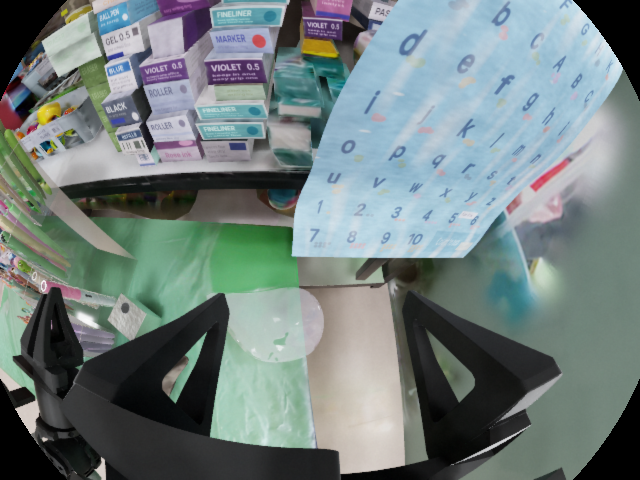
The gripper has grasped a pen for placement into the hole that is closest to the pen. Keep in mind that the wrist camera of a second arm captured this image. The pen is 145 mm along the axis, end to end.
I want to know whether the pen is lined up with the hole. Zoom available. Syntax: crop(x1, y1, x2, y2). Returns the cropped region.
crop(50, 260, 150, 360)
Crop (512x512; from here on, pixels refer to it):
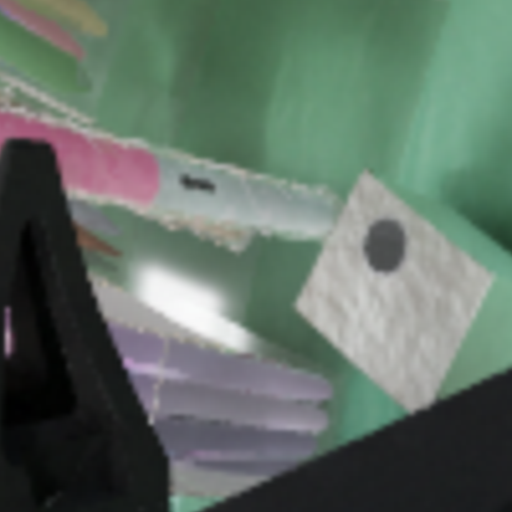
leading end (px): [326, 216]
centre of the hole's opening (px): [385, 245]
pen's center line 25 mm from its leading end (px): [275, 206]
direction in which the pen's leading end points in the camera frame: [-0.18, 0.32, 0.93]
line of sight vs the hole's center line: 37 deg
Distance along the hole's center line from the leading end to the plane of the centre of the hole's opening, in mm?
Unclear from this far: roughly 0 to 41 mm. A closer look would help.
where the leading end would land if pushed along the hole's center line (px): [385, 239]
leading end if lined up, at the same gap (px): [326, 223]
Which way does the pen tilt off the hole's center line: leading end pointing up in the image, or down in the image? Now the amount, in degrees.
7 deg up
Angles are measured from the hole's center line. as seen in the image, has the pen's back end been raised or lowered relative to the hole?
it's been lowered.
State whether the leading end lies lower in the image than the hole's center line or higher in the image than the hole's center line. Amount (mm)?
1.7 mm higher
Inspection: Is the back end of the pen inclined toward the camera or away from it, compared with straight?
The back end is inclined 2° toward the camera.
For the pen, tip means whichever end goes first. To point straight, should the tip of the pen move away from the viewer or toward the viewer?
toward
